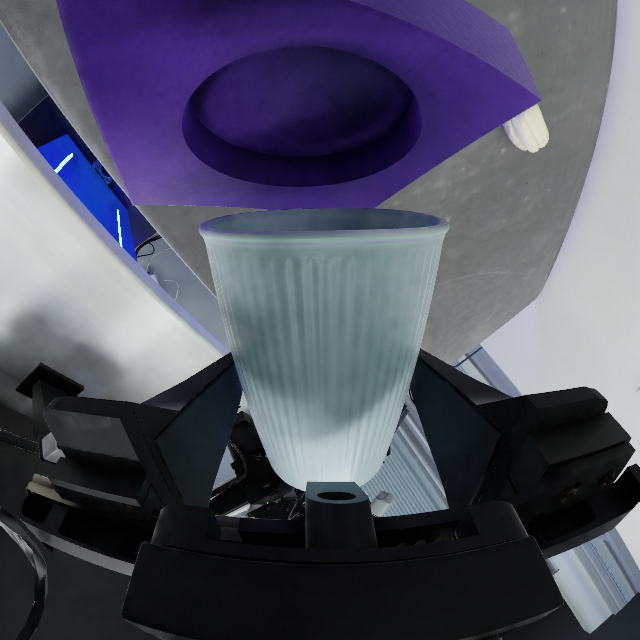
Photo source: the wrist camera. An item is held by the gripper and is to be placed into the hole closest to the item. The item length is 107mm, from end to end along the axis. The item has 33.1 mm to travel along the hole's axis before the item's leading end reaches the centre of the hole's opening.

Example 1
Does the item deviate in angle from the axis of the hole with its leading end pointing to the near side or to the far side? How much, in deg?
Near side, 26°
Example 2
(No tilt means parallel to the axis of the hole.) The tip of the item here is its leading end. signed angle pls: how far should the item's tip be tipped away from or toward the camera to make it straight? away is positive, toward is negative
+26°
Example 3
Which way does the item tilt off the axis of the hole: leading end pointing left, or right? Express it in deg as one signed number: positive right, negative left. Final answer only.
-1
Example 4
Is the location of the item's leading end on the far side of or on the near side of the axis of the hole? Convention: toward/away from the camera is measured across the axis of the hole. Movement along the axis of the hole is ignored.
Near side
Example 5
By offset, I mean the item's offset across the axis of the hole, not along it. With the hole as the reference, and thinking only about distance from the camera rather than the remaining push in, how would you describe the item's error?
Closer to the camera than the target
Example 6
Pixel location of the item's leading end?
(322, 213)
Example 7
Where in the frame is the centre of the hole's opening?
(300, 136)
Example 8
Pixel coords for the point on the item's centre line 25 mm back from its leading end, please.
(323, 284)
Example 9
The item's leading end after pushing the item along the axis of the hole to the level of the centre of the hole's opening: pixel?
(320, 134)
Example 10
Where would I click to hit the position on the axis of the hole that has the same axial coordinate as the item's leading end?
(300, 215)
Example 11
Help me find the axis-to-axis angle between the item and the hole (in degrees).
26°
